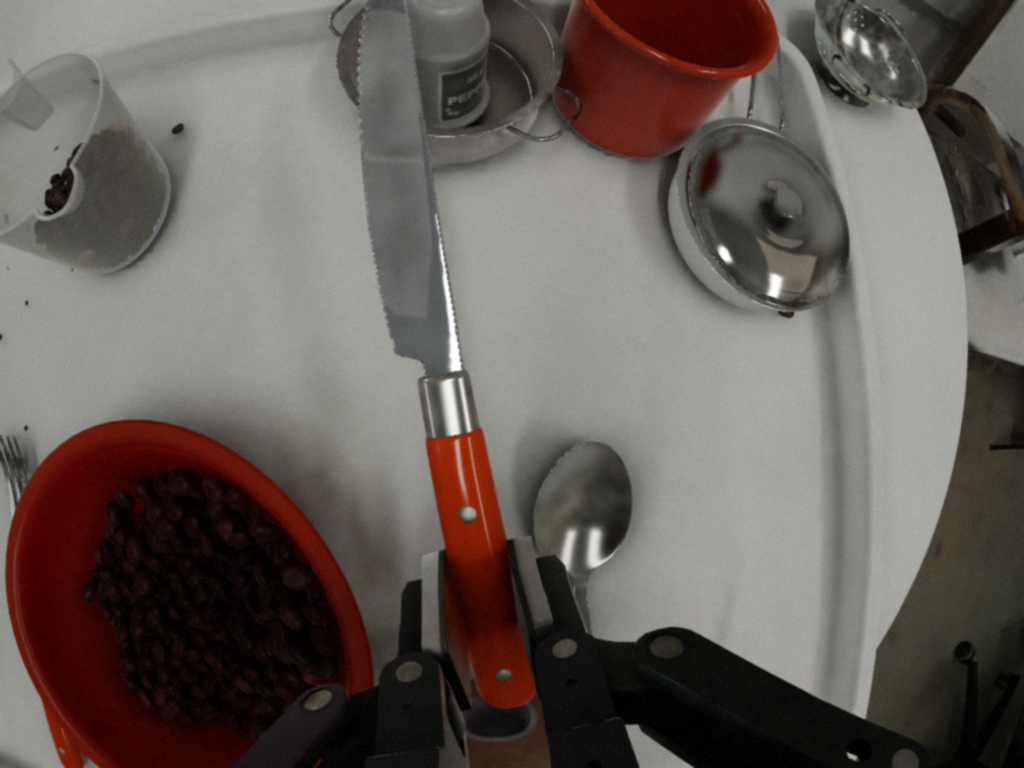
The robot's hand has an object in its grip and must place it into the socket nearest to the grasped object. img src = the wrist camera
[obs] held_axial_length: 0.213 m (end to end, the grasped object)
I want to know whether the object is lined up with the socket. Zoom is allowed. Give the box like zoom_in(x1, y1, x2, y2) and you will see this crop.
zoom_in(410, 488, 690, 768)
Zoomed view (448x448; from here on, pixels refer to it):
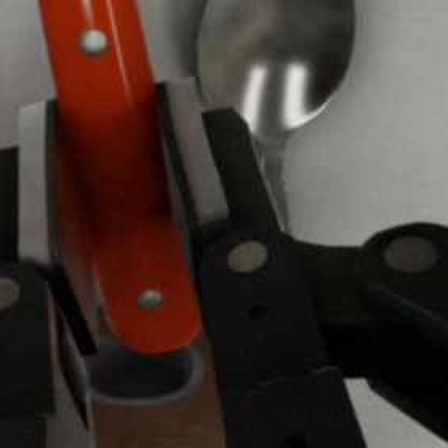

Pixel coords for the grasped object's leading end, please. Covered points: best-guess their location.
[164, 343]

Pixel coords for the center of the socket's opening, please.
[137, 366]

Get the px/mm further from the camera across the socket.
3.8

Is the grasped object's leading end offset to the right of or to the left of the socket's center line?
right

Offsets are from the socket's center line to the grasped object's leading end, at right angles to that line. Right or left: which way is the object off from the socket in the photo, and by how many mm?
Right, 5 mm

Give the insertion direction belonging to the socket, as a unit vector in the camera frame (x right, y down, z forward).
[-0.02, 0.93, 0.36]

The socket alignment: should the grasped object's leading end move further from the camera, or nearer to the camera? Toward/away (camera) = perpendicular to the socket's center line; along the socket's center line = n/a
further

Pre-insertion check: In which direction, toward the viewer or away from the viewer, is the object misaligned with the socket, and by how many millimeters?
Toward the viewer, 5 mm

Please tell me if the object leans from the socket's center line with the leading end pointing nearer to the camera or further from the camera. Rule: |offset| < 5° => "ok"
nearer

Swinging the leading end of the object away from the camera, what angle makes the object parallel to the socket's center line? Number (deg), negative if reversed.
13

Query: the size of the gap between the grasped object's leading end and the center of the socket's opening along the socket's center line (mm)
16

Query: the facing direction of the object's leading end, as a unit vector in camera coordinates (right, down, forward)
[0.17, 0.98, 0.14]

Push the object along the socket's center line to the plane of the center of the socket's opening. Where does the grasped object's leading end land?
[161, 385]

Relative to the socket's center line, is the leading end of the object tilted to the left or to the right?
right

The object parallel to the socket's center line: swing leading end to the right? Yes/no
no
